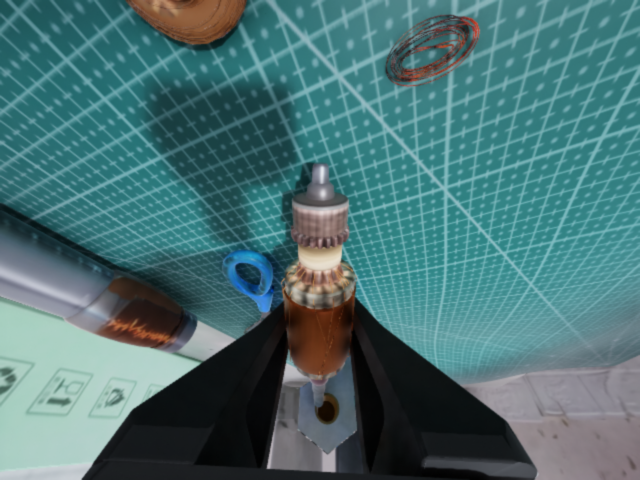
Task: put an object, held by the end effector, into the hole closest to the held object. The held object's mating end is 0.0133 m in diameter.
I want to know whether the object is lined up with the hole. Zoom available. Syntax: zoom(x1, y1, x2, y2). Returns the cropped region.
zoom(260, 340, 360, 440)
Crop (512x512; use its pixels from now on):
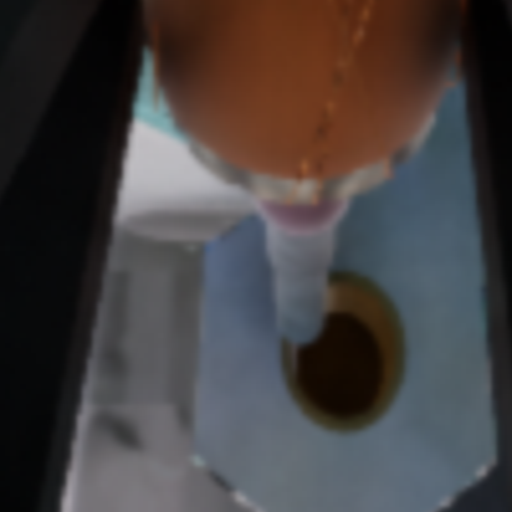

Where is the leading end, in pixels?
(300, 319)

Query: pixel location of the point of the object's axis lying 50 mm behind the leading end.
(302, 82)

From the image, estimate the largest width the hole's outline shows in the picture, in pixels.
135 px

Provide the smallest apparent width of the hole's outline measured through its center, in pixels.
105 px

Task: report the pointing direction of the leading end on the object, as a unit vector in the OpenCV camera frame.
[-0.01, 0.88, 0.47]

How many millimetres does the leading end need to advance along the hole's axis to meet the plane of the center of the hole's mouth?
Unclear when looking along the axis: about 1 to 21 mm. A side view would help.

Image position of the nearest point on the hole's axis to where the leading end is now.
(344, 344)

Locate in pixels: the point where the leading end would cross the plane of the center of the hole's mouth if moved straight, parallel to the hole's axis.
(301, 324)

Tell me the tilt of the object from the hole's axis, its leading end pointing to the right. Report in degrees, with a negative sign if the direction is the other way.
-1

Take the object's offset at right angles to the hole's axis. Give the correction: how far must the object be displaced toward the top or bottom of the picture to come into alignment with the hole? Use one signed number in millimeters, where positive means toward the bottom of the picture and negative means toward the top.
+2.6 mm

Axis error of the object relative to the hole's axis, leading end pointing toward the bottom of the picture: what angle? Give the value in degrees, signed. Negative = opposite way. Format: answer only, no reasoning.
20

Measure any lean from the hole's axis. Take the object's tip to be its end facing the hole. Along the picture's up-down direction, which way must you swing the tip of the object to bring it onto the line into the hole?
Upward

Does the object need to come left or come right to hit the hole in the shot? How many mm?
Right, 5.7 mm

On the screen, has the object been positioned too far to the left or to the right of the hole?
It has been positioned too far to the left.
